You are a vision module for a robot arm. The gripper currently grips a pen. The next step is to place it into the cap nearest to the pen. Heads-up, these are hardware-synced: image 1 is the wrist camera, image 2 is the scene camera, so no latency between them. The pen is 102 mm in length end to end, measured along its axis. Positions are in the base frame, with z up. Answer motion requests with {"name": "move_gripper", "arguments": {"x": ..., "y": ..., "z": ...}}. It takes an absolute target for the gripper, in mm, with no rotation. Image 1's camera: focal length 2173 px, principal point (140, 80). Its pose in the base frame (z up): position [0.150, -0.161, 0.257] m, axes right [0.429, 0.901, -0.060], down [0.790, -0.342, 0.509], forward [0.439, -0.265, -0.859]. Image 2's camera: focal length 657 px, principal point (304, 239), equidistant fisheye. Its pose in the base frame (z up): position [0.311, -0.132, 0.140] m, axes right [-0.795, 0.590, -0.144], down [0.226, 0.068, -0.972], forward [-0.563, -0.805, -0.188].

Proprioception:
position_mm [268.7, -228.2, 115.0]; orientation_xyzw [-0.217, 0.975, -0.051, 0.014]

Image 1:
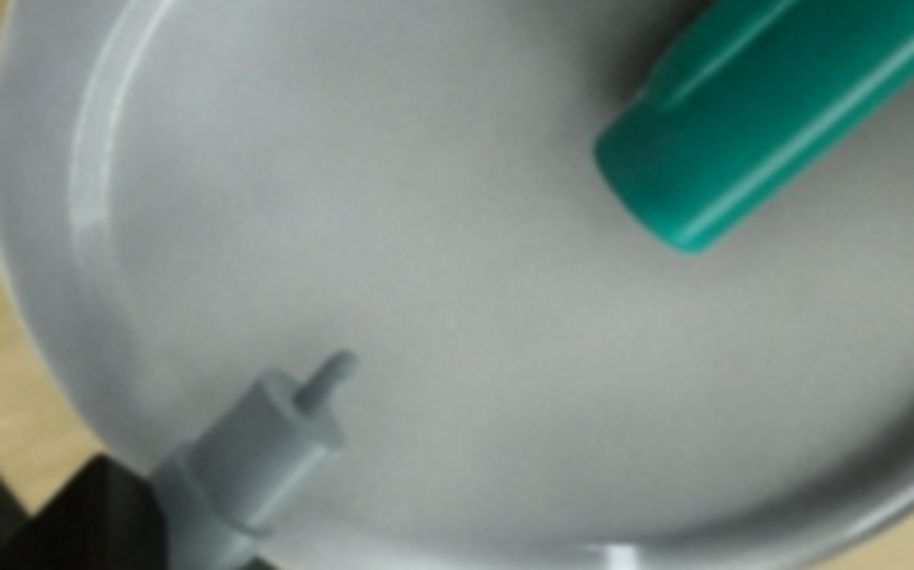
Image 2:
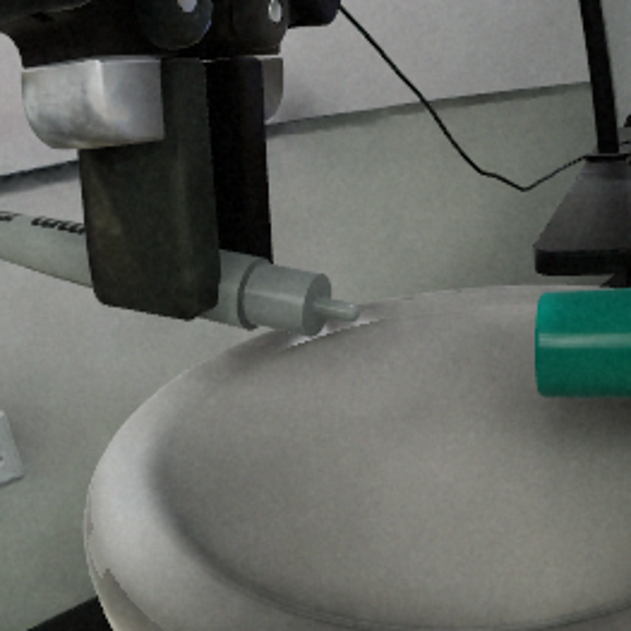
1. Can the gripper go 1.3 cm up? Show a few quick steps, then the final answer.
Now at [268.7, -228.2, 115.0]
Move by [0.0, 0.0, 13.0]
x: 268.7 + 0.0 = 268.7
y: -228.2 + 0.0 = -228.2
z: 115.0 + 13.0 = 128.0
=> {"name": "move_gripper", "arguments": {"x": 268.7, "y": -228.2, "z": 128.0}}

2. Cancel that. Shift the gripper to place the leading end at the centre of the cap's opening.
{"name": "move_gripper", "arguments": {"x": 263.7, "y": -201.1, "z": 113.8}}

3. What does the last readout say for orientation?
[-0.217, 0.975, -0.051, 0.014]
